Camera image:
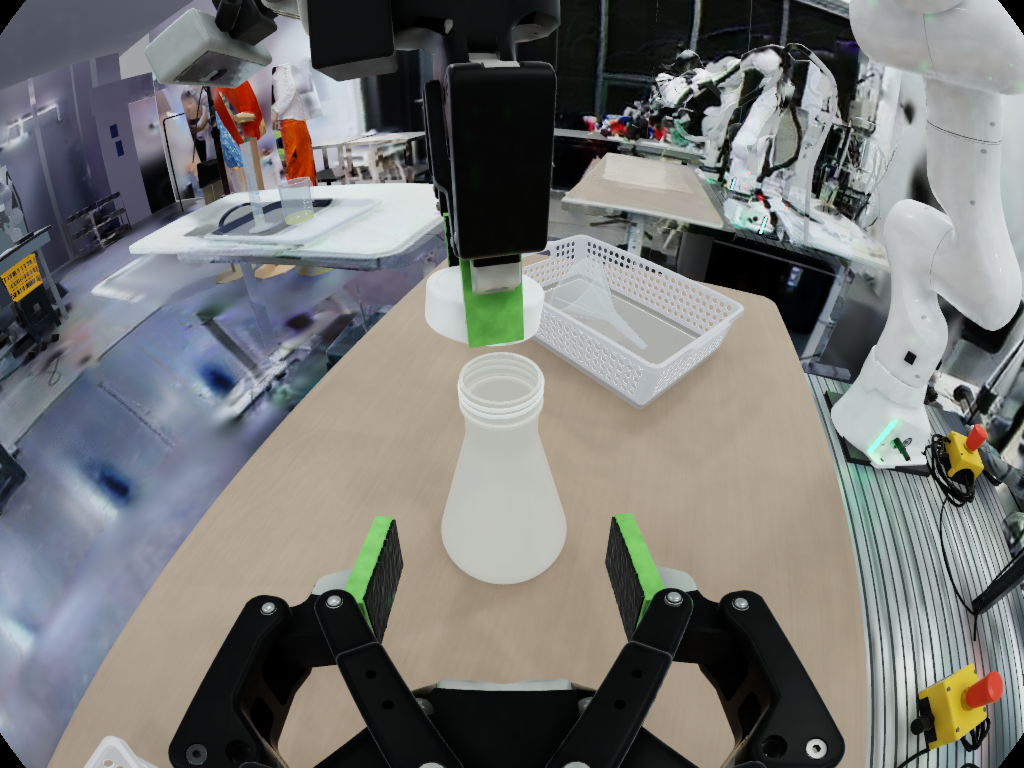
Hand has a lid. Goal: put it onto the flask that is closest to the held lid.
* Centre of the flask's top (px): [501, 375]
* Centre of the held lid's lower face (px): [482, 319]
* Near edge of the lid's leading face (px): [482, 347]
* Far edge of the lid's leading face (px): [481, 297]
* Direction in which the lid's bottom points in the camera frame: [-0.13, 0.82, 0.55]
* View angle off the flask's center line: 51°
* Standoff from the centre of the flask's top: 39.5 mm
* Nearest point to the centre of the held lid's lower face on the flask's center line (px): [499, 312]
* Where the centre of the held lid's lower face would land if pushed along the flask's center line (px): [485, 383]

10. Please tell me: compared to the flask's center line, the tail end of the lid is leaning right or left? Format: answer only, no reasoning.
Right

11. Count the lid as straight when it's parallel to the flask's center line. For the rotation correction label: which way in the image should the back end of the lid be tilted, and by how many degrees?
Left, 8°

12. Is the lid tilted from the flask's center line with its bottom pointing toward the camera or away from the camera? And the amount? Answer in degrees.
5° toward

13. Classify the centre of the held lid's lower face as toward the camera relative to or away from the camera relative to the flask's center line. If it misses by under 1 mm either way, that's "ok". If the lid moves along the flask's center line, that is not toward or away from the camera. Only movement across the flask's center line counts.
Toward

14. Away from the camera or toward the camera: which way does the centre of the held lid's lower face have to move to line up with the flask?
Away

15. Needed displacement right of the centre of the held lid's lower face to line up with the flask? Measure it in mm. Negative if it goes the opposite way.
8.7

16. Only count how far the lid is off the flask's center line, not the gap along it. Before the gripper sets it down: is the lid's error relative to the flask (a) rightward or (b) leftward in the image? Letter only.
b
